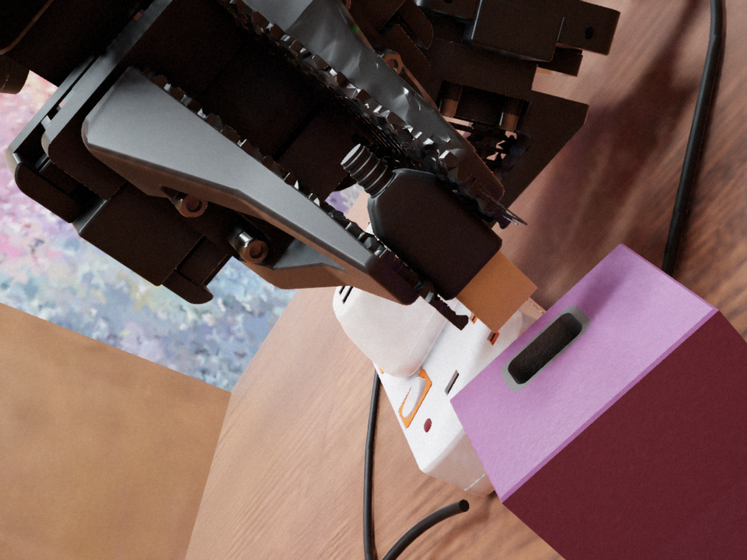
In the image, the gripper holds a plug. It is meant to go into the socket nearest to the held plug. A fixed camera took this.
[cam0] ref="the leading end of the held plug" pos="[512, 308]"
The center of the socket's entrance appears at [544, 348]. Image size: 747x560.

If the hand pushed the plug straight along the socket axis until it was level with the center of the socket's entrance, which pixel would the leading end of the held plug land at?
[550, 346]
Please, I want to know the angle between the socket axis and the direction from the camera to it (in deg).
59
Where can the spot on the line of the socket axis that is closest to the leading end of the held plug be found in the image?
[506, 309]
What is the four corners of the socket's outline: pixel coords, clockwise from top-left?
[505, 366], [567, 309], [585, 327], [519, 388]
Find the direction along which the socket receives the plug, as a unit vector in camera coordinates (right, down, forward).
[0.68, 0.65, 0.35]
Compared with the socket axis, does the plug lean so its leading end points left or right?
Right
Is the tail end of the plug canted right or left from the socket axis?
Left
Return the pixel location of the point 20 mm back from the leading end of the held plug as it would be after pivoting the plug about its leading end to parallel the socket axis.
[445, 239]
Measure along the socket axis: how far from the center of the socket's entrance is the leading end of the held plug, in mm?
12.0 mm
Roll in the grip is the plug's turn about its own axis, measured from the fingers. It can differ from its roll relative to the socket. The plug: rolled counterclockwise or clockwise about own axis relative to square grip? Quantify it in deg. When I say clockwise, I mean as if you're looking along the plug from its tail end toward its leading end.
2 deg clockwise
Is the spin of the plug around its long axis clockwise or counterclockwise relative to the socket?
Counterclockwise
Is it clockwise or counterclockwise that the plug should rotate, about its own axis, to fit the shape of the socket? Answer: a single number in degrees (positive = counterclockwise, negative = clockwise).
-7
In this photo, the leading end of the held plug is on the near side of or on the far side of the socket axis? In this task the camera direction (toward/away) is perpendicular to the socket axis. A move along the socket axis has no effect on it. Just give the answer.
Near side
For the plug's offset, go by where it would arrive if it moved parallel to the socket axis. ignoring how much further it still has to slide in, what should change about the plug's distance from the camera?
make it farther
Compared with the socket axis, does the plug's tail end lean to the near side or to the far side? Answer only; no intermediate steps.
Far side
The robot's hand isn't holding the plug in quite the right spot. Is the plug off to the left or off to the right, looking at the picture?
It's off to the right.
